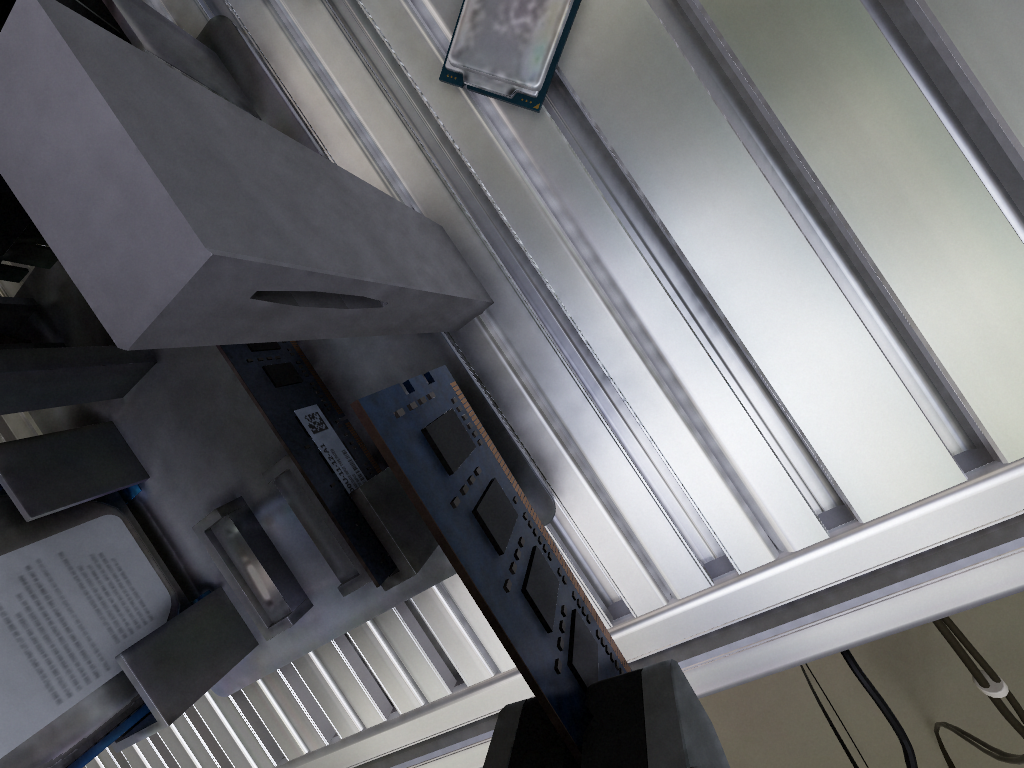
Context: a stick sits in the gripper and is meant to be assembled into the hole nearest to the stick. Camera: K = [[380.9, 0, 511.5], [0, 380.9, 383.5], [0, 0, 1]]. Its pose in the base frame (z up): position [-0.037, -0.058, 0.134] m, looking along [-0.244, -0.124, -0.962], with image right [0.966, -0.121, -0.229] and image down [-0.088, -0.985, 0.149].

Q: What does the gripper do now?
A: Tilt the stick's tail end 2.2° right and 4.7° towards the camera, pivoting on its leading end. Shift the stick 3 mm left. Then guide it straight in.
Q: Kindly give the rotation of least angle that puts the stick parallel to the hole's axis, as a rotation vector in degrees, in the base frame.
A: [-3, -1, 4]
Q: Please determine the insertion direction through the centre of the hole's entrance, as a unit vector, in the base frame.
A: [-0.47, 0.88, 0.00]
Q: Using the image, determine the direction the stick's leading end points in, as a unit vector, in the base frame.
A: [-0.41, 0.91, 0.05]
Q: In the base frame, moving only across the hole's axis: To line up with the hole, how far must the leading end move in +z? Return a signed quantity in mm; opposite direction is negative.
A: 1
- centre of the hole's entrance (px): (334, 301)
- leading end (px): (408, 380)
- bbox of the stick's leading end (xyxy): [349, 364, 445, 404]
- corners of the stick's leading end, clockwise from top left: (349, 404), (356, 399), (445, 364), (440, 367)
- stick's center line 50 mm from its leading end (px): (559, 623)
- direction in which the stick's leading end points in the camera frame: [-0.51, -0.86, -0.06]
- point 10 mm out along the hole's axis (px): (368, 350)
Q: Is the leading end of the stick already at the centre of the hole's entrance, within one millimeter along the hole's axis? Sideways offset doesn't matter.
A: no
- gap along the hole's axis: 18 mm
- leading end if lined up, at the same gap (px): (394, 389)
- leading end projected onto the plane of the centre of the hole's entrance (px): (348, 292)
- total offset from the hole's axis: 3 mm
